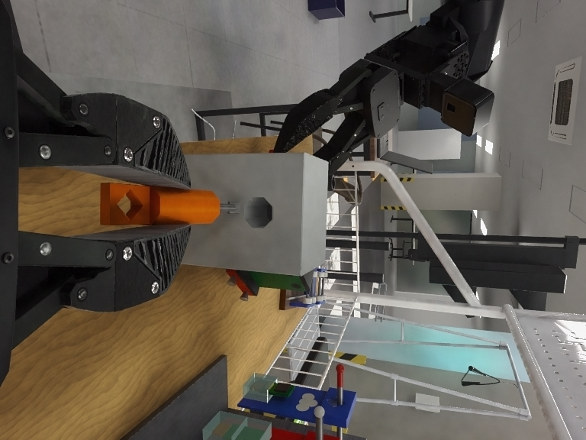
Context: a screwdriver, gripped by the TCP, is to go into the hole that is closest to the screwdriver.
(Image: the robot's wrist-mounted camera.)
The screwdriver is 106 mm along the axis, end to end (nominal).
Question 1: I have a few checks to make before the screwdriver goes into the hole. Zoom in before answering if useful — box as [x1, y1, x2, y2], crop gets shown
[160, 140, 290, 270]
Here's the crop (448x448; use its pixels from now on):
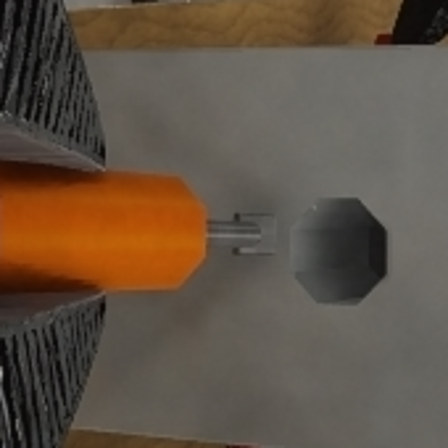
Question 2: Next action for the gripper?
Tilt the screwdriver's tail end 4 deg closer to the camera, pivoting on its leading end. Move the screwdriver 3.7 mm down in the image and 11.3 mm closer to the camera. Then guide it straight in.
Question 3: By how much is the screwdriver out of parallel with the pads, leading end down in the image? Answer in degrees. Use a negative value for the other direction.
0
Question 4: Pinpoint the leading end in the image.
(273, 235)
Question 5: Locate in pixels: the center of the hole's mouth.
(337, 251)
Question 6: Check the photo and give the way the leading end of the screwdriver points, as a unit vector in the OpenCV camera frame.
[0.41, -0.01, 0.91]
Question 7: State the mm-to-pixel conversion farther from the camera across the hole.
4.6
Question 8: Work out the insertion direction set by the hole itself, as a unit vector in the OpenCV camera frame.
[0.34, -0.04, 0.94]
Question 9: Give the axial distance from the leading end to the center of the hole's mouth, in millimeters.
5.2 mm
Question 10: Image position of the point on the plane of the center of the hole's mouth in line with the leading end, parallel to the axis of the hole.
(285, 235)
